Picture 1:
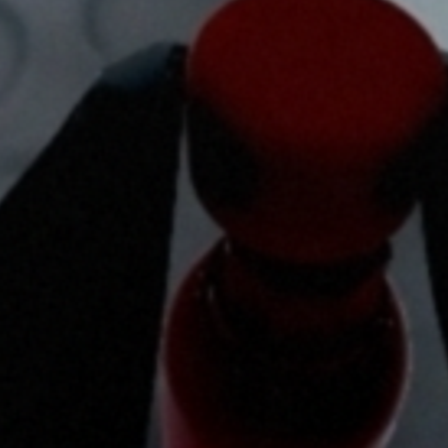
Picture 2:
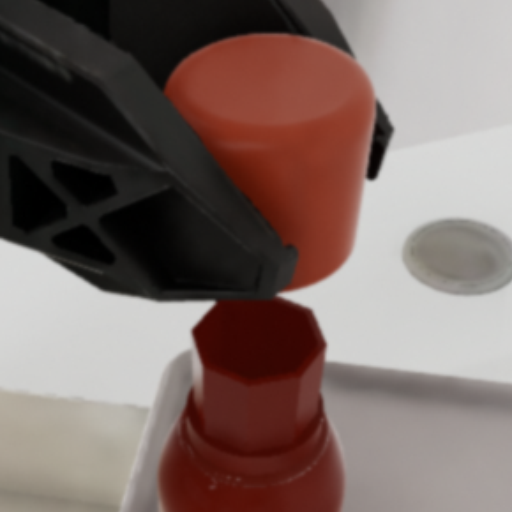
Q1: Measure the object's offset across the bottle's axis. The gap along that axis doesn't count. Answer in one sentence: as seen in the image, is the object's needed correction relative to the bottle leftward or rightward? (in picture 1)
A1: Its needed correction is rightward.
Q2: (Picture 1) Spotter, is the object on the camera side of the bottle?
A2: Yes
